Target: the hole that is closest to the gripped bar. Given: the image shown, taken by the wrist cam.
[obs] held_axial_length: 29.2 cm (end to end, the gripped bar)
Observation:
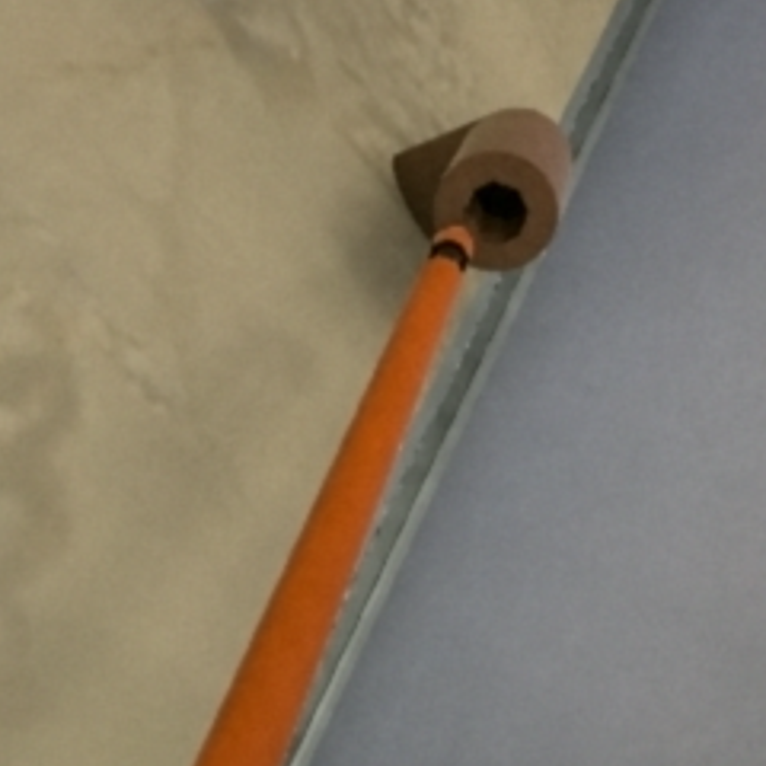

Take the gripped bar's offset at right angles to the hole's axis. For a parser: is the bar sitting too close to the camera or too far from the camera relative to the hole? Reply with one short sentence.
It is too far from the camera.
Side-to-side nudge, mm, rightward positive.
5.7 mm
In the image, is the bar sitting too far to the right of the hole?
No
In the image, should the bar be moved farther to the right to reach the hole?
Yes
